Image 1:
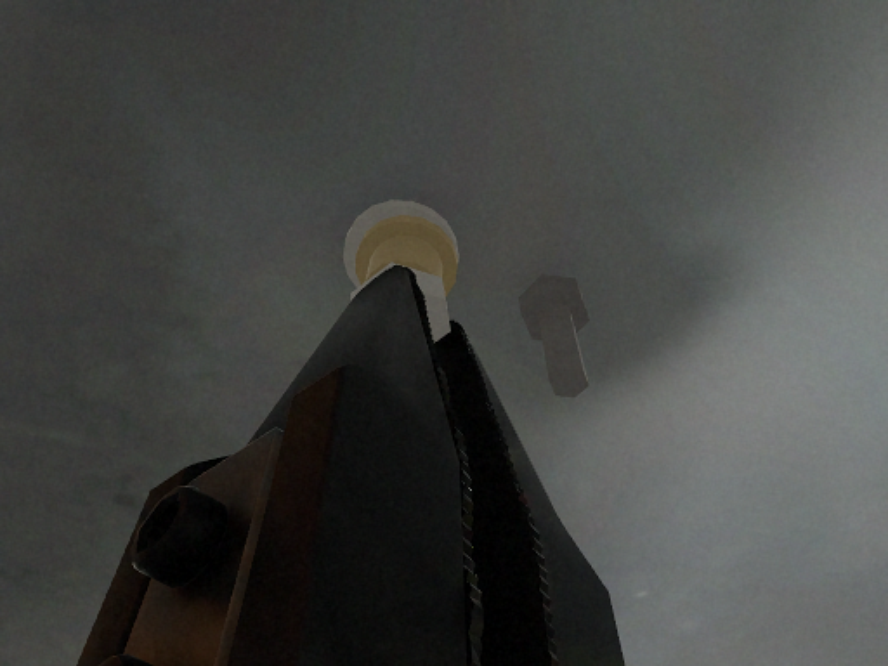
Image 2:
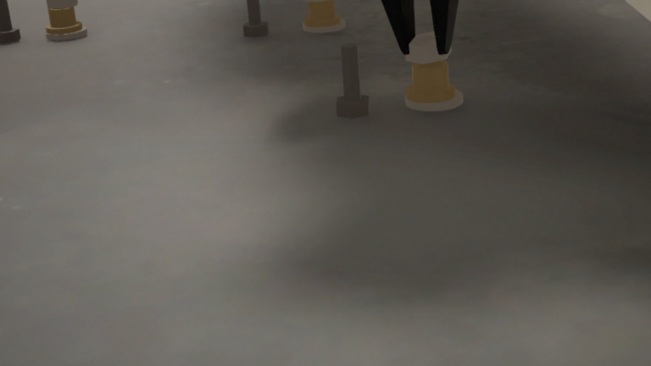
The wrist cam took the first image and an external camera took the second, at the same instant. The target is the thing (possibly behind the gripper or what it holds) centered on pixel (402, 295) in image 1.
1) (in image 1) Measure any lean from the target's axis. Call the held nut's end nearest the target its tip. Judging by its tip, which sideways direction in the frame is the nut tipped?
Left

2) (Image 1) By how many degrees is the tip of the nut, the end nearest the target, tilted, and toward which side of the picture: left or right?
6° to the left

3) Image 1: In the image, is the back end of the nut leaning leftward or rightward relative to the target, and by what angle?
Rightward, 6°
